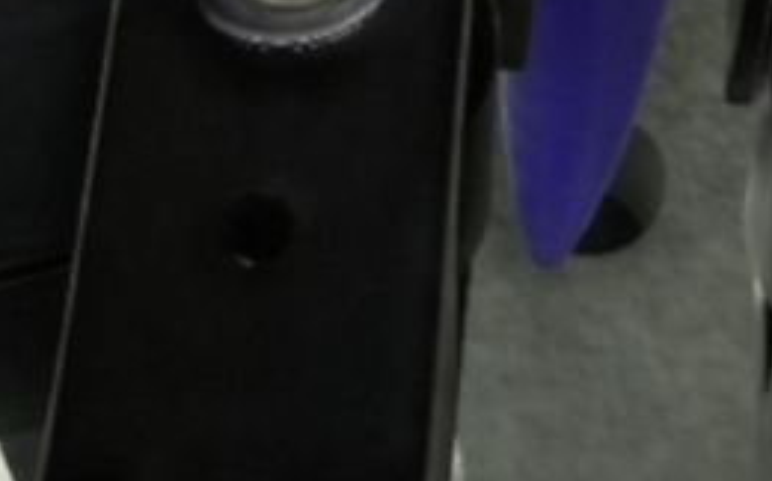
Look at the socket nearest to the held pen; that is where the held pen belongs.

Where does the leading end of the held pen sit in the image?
[548, 251]
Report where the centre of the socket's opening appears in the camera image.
[589, 181]
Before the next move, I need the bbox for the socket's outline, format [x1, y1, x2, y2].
[513, 108, 665, 255]
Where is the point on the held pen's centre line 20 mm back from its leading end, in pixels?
[574, 74]
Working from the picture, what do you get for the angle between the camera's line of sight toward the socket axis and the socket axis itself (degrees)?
17.6°
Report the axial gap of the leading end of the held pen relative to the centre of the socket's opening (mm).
3.0 mm
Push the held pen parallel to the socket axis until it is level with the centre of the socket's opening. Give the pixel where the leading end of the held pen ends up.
[546, 265]
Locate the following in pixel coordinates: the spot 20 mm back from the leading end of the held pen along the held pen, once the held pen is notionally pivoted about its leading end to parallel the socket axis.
[563, 152]
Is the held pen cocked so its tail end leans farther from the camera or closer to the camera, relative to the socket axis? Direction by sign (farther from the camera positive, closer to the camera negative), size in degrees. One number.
14.2
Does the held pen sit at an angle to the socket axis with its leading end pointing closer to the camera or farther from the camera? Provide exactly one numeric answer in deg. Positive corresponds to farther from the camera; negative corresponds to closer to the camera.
-14.2
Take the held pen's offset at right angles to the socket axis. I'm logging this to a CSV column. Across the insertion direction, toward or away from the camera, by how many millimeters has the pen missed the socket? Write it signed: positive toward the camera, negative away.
5.8
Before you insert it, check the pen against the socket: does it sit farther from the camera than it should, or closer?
Closer
